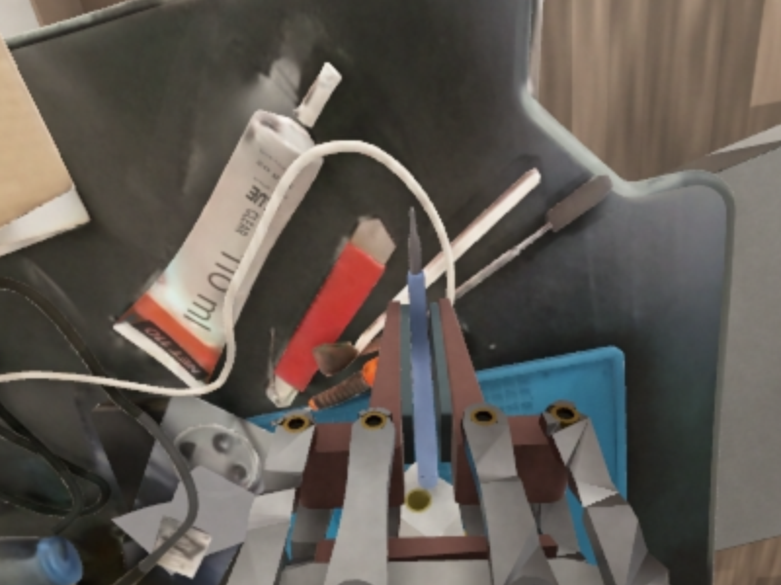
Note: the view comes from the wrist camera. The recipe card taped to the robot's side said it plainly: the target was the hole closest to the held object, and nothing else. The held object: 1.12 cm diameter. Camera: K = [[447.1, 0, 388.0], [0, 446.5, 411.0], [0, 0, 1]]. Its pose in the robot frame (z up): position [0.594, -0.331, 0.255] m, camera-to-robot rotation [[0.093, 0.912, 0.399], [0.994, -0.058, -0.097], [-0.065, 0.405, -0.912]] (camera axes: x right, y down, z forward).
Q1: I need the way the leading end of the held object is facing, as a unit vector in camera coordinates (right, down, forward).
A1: [0.10, 0.67, 0.74]
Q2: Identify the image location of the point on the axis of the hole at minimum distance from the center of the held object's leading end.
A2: (417, 496)
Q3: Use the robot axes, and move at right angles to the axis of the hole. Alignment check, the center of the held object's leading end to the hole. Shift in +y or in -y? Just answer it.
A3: -y
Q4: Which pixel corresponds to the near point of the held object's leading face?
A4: (429, 490)
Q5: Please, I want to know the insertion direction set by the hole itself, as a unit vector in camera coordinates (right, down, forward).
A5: [0.11, 0.65, 0.75]
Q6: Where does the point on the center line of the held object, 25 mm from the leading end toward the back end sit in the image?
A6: (426, 453)
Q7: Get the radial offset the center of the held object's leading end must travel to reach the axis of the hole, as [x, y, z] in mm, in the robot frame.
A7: [3.6, -5.7, 7.7]
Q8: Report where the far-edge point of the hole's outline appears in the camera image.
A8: (417, 490)
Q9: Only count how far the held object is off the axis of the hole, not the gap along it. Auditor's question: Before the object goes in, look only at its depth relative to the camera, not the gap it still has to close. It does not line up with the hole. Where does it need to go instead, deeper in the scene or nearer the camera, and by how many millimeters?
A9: Nearer the camera, 8.2 mm
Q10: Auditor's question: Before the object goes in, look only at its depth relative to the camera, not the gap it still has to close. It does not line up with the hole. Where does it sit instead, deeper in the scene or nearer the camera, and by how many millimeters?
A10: Deeper in the scene, 8.2 mm
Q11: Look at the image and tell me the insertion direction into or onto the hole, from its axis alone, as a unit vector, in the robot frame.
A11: [0.91, 0.00, -0.43]
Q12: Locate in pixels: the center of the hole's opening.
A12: (418, 500)
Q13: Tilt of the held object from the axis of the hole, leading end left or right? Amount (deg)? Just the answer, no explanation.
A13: 0.9° left
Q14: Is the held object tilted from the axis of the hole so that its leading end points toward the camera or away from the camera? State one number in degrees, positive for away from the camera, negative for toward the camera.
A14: -1.2
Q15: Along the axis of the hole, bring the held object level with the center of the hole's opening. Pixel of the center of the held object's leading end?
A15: (428, 486)
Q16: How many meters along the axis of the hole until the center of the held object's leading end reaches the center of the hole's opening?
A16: 0.0044 m
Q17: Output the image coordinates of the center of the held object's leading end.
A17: (428, 481)
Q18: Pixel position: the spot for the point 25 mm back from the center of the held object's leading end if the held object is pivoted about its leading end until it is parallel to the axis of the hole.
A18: (425, 454)
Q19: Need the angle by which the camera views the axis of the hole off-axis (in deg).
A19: 29.9
